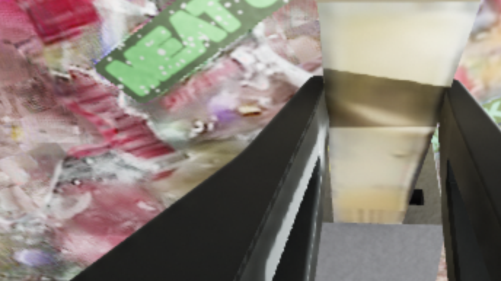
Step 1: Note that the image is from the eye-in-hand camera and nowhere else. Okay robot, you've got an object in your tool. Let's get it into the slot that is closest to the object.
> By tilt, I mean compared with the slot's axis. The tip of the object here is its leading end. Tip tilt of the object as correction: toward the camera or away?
As correction, the tip should be tilted 25° toward the camera.

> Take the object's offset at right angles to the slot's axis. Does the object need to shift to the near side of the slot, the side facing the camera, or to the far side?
far

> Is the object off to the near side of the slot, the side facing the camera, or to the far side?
near

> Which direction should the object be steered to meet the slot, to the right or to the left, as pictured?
It should be steered to the right.

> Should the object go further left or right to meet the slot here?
right
